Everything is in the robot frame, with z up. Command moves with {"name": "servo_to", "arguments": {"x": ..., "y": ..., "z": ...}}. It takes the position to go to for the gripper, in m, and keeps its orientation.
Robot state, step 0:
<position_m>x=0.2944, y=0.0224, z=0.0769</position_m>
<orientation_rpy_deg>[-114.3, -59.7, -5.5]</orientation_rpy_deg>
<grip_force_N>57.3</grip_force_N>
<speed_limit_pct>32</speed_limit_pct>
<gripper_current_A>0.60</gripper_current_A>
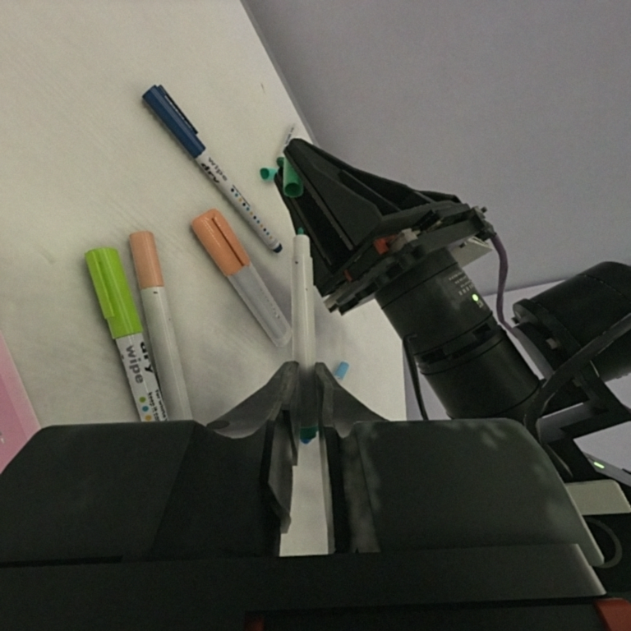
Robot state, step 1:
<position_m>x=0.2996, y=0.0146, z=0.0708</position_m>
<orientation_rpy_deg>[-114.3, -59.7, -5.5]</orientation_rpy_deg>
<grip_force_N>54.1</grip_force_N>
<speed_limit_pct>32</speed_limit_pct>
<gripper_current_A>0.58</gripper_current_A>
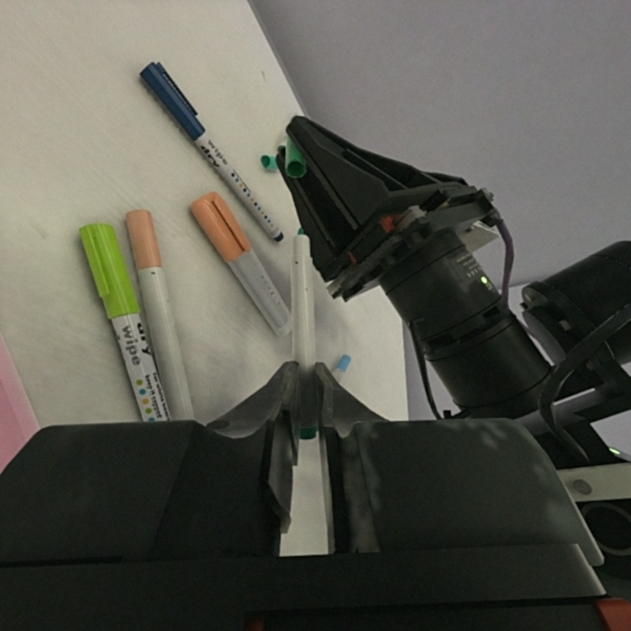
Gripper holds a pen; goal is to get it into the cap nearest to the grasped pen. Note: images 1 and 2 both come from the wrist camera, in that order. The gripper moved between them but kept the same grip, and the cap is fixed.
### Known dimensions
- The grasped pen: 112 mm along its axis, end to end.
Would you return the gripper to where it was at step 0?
{"name": "servo_to", "arguments": {"x": 0.2944, "y": 0.0224, "z": 0.0769}}

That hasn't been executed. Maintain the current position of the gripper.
{"name": "servo_to", "arguments": {"x": 0.2996, "y": 0.0146, "z": 0.0708}}
